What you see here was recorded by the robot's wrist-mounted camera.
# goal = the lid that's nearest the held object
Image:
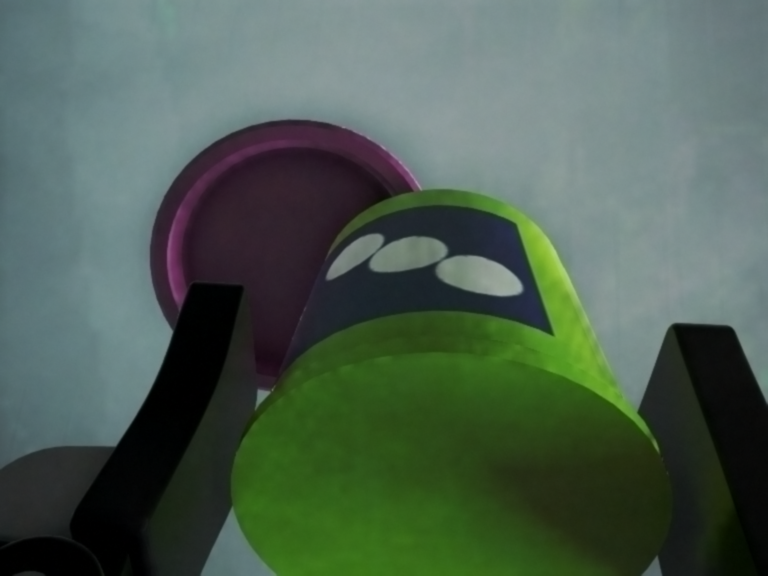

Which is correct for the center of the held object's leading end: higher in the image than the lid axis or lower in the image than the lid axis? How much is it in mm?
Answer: lower, 1.2 mm
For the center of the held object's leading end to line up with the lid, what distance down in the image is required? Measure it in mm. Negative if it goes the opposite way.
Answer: -1.2
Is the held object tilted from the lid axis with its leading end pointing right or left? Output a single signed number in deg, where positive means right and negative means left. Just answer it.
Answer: 1
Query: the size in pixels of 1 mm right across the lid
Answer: 5.7
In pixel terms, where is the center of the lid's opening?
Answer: [291, 265]
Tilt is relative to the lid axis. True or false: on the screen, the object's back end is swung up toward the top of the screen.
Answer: False
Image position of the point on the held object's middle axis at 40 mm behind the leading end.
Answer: [431, 473]
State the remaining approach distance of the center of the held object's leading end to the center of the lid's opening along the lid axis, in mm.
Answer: 8.8 mm
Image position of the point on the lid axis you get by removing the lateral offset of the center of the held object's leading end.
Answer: [280, 275]
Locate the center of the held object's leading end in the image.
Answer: [441, 286]
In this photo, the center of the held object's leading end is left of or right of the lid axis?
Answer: right
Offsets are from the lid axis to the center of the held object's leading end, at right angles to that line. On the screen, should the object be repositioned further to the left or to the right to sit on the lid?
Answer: It should be repositioned further to the left.
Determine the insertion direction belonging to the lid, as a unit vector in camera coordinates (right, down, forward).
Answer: [0.08, -0.23, 0.97]
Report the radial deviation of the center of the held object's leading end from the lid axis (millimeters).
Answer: 25.9 mm
